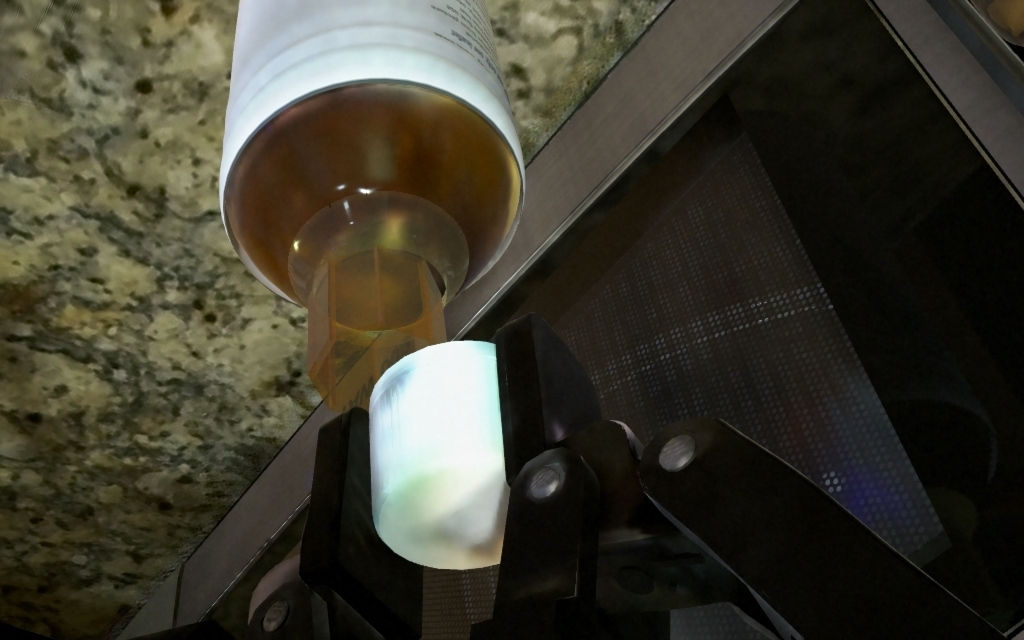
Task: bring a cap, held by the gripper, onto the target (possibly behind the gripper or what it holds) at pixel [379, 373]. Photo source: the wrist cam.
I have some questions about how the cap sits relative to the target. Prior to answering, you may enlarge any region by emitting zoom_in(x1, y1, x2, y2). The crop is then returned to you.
zoom_in(240, 190, 690, 640)
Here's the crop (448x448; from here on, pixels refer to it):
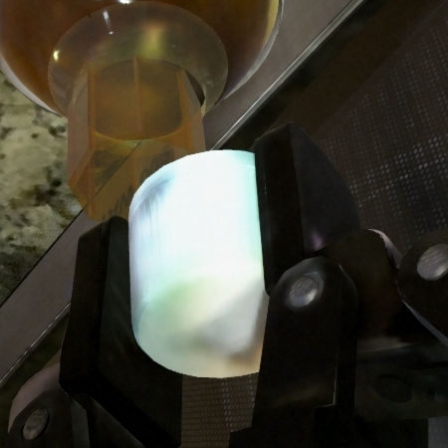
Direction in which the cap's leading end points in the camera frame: [-0.13, -0.69, 0.71]
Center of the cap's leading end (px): (218, 211)
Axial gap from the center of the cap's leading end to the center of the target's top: 0.0119 m
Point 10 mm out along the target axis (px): (141, 222)
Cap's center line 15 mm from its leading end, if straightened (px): (226, 278)
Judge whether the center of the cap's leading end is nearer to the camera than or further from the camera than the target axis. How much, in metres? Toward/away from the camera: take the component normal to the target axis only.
0.0027 m nearer
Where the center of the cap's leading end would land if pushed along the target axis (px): (211, 164)
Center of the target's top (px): (139, 182)
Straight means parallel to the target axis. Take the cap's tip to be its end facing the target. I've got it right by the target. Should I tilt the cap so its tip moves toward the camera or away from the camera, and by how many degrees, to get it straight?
Tip away from the camera, 3°
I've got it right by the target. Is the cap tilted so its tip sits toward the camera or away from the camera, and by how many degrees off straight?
Tip toward the camera, 3°
